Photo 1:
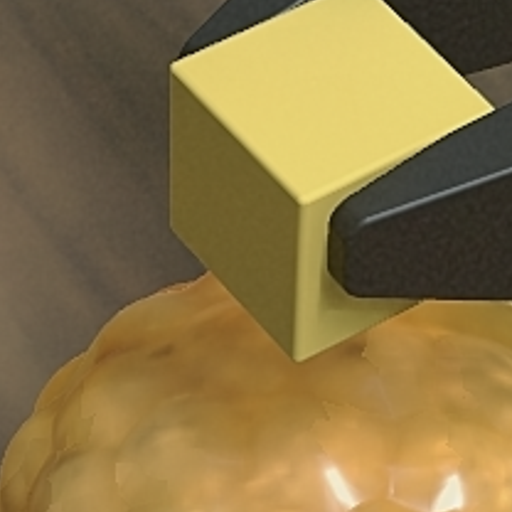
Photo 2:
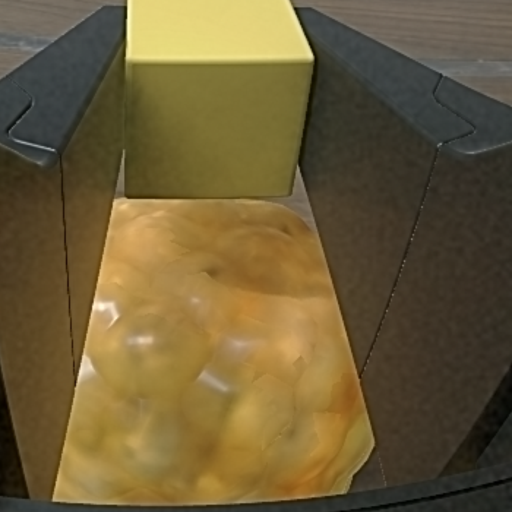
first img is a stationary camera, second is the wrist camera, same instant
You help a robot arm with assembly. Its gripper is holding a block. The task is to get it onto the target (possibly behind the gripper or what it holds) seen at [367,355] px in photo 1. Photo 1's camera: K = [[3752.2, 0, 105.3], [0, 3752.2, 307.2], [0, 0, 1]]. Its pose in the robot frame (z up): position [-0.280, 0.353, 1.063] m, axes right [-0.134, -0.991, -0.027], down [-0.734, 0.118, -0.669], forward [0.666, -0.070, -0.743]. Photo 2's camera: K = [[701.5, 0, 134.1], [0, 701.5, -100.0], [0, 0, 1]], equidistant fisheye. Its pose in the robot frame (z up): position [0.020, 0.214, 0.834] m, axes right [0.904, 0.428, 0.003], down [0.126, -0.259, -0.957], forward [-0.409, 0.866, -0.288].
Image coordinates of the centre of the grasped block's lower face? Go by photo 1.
(324, 251)

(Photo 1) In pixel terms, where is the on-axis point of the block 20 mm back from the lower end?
(330, 117)

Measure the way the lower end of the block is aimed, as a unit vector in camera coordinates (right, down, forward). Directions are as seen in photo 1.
[0.01, 0.69, 0.73]

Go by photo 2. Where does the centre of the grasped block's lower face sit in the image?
(203, 149)

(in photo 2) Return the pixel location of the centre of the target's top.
(203, 274)

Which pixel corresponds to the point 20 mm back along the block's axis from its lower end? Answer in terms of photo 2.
(211, 42)

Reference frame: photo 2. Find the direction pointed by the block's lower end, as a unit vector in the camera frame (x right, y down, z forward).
[-0.01, 0.95, 0.31]

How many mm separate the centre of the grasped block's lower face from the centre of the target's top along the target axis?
22 mm

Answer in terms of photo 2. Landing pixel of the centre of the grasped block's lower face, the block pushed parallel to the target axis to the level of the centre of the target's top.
(196, 247)

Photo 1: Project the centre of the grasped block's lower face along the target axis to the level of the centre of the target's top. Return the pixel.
(321, 385)

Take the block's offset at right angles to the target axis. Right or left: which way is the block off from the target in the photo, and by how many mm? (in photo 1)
Left, 5 mm

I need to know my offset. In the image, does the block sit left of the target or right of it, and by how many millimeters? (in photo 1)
Left of it, 5 mm

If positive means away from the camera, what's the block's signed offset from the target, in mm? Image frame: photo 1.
-5 mm

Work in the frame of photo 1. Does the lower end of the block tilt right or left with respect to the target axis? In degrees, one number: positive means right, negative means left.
-0.7

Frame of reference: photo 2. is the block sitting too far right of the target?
no

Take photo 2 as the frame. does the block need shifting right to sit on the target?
yes
